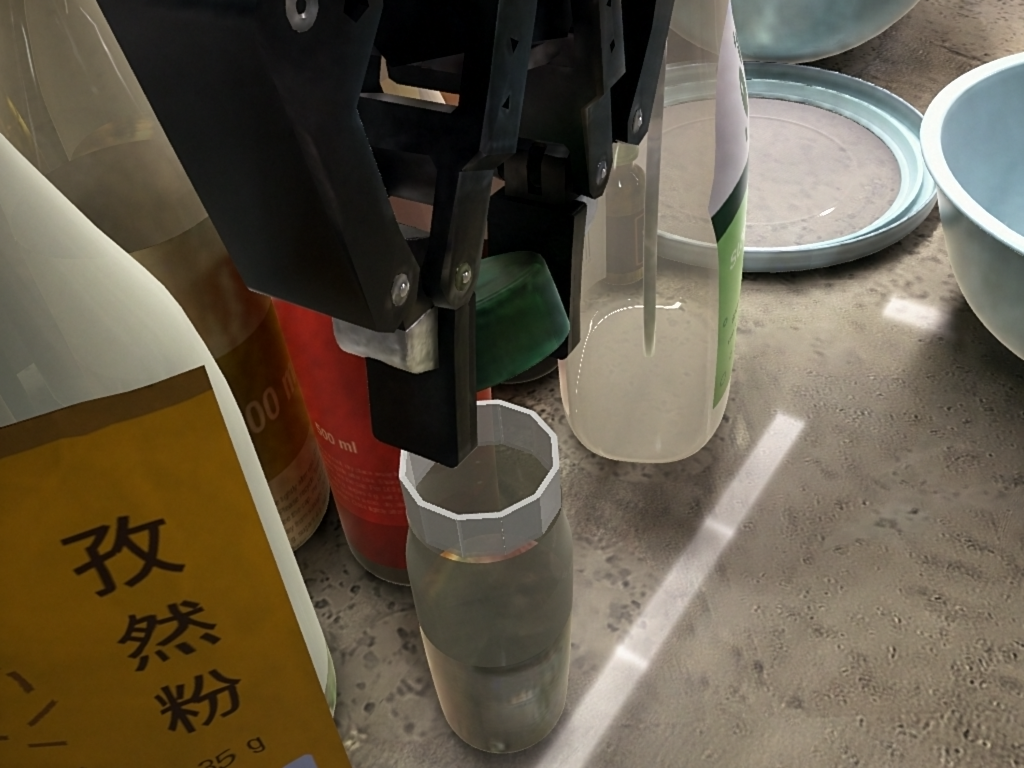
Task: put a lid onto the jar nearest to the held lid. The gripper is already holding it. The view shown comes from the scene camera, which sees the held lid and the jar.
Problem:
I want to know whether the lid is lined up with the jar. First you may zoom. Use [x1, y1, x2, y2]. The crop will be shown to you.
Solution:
[250, 170, 640, 560]
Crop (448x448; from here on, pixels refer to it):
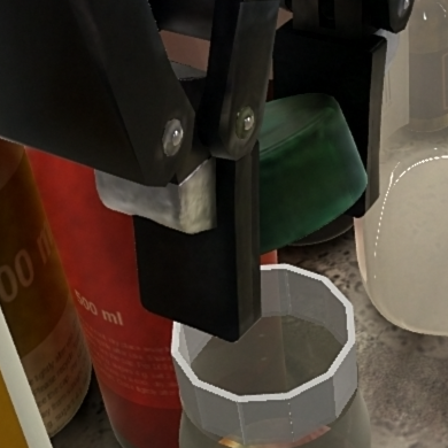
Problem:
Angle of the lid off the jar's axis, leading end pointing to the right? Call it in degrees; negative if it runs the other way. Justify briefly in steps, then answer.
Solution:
Leading end at [267, 219]
10 mm back along its center line: [247, 172]
If it were straight, that would be at [262, 179]
The difference has a component of 13.8 px to the left
At about 5.35 px/mm, that's 13.8 / 5.35 = 2.6 mm
Its back end leans asin(2.6 / 10) = 15° that way, so its leading end points to the right
=> 15
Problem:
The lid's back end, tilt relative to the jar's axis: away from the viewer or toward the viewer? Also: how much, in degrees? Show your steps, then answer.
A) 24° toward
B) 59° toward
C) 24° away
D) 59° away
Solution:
If it were straight, the lid would be seen about 48° from end-on
It's seen about 72° from end-on
Its back end leans 72 - 48 = 24° away from the viewer, so its leading end points toward the viewer
=> C
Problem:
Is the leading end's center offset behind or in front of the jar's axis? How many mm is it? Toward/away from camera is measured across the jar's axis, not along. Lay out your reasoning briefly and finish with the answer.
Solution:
Leading end at [267, 219], jar at [263, 328]
Gap along the axis ≈ 18.9 mm
Pushed straight on, it lands at [275, 288]
Its miss has a component of 38.4 px away from the viewer
Scale that way ≈ 3.62 px/mm
Offset = 38.4 / 3.62 = 10.6 mm
=> 10.6 mm behind
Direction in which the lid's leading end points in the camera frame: [0.36, 0.87, 0.35]
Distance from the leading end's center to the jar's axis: 11.2 mm
